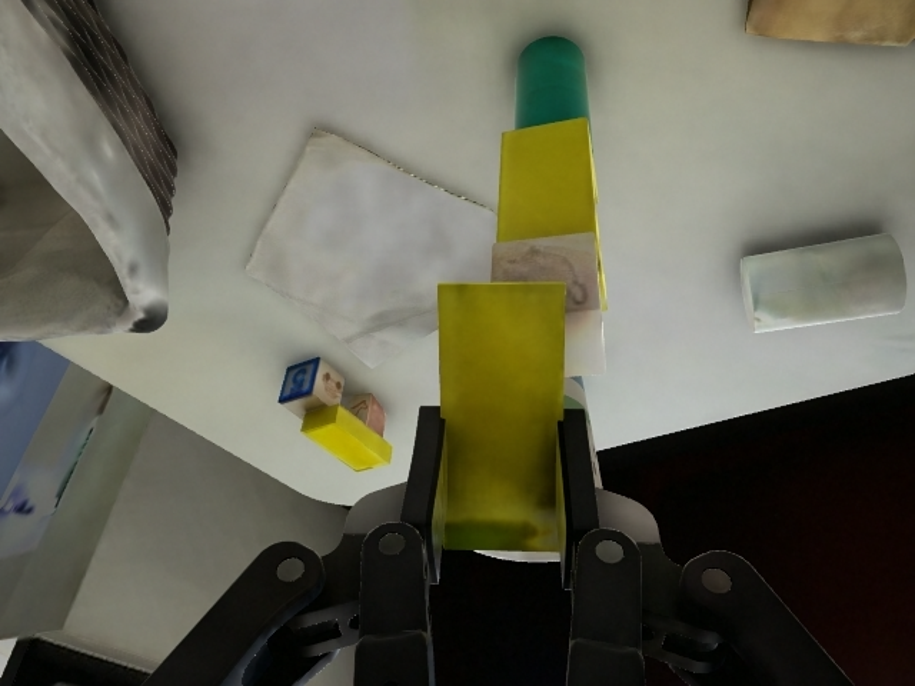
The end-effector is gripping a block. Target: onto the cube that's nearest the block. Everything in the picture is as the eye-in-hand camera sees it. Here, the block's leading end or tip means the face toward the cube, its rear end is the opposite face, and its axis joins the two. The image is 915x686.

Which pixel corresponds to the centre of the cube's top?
[549, 348]

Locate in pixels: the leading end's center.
[502, 382]

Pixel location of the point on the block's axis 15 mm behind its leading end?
[501, 423]

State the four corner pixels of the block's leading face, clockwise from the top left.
[437, 282], [565, 281], [556, 463], [452, 462]

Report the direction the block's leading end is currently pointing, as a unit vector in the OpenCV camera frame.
[0.07, -0.61, 0.79]

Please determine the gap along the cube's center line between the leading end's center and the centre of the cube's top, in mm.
12.7

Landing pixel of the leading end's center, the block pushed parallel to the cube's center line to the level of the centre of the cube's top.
[503, 342]

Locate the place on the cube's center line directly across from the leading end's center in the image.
[550, 387]

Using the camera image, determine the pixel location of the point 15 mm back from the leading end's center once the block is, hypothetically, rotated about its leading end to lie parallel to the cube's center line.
[500, 432]

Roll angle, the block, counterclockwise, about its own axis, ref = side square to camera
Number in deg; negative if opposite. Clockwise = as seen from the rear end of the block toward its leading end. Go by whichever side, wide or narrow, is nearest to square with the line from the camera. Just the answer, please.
+2

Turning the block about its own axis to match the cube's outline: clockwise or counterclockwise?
Counterclockwise

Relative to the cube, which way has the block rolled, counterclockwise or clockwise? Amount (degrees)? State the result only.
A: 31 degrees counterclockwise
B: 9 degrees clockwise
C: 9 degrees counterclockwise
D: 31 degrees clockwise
B

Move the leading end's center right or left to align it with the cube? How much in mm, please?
12.2 mm right

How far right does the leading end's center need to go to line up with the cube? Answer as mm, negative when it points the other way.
+12.2

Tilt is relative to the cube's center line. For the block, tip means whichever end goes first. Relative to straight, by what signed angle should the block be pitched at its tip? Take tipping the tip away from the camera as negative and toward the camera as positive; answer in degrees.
+14°

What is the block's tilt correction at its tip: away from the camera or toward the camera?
The tip needs 14° toward the camera.

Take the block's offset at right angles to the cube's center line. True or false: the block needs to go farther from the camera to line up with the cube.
True

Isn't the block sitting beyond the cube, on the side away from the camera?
No

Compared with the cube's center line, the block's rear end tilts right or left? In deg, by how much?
1 degree right

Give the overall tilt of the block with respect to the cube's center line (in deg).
14

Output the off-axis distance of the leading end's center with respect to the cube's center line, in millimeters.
12.4
